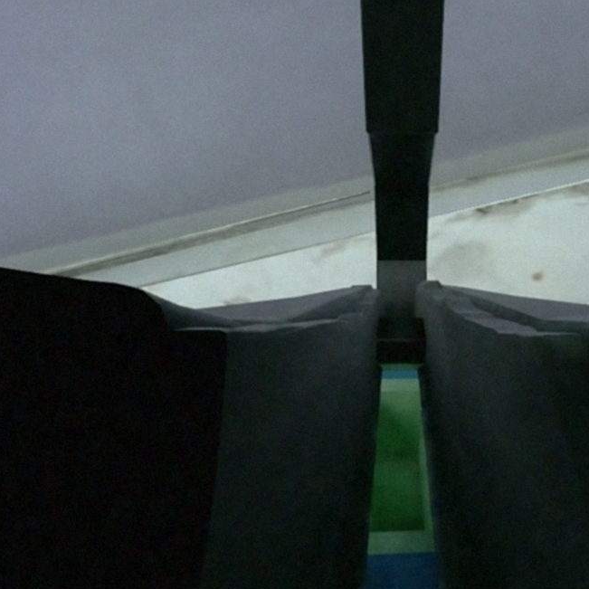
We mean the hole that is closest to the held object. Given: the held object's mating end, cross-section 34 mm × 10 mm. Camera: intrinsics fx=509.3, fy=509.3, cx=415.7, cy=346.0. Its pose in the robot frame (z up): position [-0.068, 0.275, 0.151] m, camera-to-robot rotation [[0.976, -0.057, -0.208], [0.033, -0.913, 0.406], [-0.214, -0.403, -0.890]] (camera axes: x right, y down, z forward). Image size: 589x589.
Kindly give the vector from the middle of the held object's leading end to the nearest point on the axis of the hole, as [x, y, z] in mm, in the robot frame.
[1.0, -7.9, 3.8]

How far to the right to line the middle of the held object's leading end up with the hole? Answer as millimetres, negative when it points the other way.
-0.1

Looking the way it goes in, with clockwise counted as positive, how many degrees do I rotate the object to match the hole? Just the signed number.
-2

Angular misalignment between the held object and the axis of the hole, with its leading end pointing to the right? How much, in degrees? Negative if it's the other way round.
+1

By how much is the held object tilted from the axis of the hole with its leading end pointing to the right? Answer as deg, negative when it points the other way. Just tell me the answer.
+1

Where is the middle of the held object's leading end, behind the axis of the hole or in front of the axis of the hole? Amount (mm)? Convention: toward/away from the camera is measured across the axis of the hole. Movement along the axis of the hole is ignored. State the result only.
8.8 mm behind

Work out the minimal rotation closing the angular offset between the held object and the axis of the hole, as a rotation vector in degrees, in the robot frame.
[0, 1, 0]

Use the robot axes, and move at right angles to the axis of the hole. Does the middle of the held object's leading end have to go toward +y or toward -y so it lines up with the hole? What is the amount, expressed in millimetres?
7.9 mm -y

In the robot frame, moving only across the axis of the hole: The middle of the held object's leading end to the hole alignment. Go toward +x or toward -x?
+x
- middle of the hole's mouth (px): (399, 452)
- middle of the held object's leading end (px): (401, 370)
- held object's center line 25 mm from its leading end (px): (401, 263)
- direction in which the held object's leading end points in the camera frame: [-0.02, 0.77, 0.64]
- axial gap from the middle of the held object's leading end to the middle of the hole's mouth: 15.3 mm
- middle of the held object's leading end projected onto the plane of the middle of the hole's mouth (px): (400, 420)
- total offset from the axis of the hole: 8.8 mm
